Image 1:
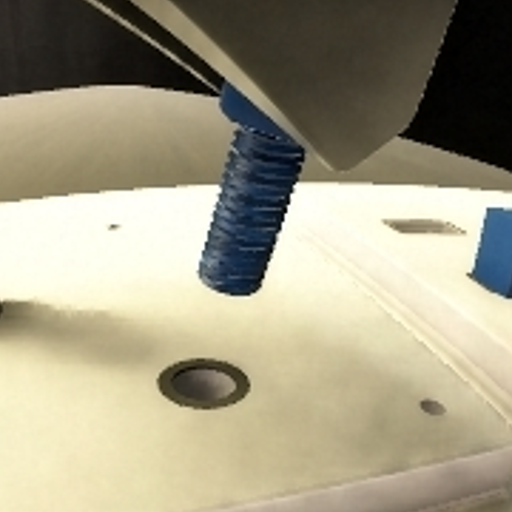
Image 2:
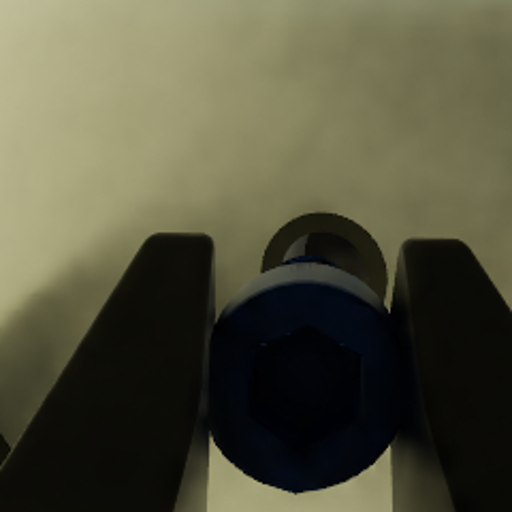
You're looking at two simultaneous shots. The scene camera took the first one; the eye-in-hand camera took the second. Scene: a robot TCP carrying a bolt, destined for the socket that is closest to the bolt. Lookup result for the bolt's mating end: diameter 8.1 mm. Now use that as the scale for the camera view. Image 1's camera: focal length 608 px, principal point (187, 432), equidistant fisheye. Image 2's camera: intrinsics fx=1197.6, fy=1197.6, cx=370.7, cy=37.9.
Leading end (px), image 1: (229, 278)
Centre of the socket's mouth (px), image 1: (203, 382)
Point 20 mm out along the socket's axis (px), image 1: (208, 242)
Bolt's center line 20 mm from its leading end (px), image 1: (276, 125)
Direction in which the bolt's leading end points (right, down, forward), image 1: [-0.21, 0.67, 0.71]
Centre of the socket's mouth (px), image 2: (323, 277)
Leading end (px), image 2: (307, 303)
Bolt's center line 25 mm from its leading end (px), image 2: (304, 374)
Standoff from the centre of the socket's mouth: 15.8 mm
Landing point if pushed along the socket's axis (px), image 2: (347, 263)
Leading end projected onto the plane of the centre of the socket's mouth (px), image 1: (223, 386)

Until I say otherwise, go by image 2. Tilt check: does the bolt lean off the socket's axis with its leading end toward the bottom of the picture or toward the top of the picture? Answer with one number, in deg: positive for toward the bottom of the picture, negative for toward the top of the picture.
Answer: 4.0

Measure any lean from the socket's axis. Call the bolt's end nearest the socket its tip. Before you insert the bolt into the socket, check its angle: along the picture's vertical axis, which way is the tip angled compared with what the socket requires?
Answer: Down

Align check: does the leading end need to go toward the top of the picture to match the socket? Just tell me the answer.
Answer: No

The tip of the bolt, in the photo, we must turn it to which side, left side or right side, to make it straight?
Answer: right

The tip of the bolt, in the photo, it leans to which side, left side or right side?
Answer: left

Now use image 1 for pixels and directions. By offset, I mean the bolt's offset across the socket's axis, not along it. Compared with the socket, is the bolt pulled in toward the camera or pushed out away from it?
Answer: Pulled in

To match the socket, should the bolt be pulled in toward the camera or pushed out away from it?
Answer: Pushed out
